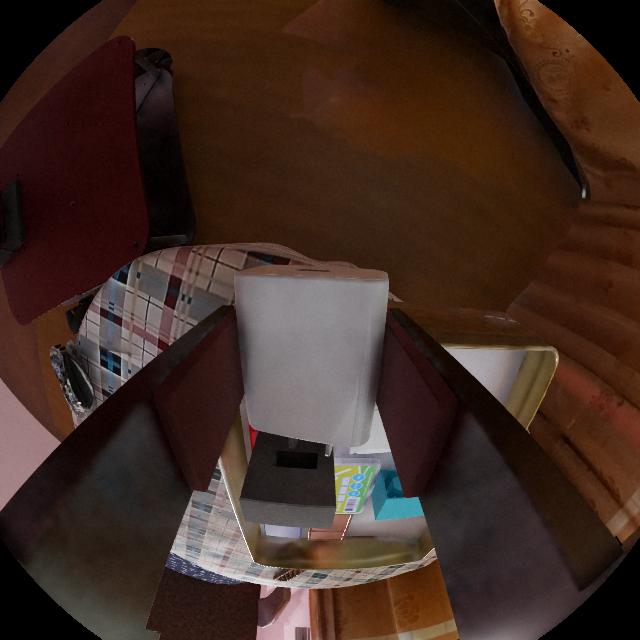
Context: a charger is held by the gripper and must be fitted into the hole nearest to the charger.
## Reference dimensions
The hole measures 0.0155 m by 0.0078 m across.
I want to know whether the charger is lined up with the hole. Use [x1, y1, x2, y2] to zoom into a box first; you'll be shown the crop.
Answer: [180, 310, 390, 520]
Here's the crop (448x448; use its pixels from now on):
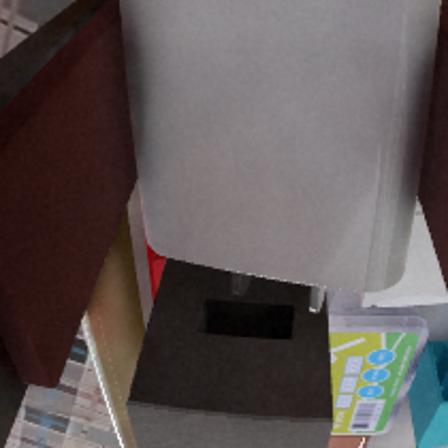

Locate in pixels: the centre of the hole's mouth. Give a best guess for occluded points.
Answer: (247, 319)

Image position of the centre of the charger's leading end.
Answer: (279, 299)

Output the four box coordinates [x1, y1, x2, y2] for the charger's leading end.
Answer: [232, 279, 325, 319]

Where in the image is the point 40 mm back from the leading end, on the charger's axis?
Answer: (280, 76)

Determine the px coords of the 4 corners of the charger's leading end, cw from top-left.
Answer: (243, 279), (325, 296), (317, 319), (232, 301)

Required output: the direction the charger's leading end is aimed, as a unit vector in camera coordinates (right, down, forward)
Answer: [-0.02, 0.95, 0.31]

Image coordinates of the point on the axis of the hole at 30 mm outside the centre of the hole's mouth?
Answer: (252, 172)

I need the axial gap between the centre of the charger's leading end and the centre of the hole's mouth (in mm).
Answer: 3 mm

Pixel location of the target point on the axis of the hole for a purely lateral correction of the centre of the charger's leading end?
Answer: (247, 306)

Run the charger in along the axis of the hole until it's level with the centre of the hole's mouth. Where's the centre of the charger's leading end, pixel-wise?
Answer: (278, 311)

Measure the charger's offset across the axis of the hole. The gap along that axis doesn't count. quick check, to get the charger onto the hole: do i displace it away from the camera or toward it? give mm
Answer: toward the camera, 2 mm

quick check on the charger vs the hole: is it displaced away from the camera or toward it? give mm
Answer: away from the camera, 2 mm

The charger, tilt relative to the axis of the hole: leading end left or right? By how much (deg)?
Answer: Right, 3°

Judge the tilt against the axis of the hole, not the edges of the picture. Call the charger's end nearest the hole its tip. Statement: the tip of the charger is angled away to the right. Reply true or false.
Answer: true

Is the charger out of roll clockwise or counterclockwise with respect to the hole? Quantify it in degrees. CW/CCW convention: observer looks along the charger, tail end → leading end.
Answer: Clockwise, 15°

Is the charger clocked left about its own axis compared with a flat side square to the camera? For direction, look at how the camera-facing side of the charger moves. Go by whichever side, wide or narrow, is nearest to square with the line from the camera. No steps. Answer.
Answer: Yes

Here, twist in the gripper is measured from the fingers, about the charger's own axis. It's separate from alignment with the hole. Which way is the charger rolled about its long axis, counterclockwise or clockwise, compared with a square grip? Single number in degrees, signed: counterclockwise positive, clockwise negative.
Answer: -15

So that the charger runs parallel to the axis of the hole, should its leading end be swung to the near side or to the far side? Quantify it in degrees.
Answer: Far side, 1°
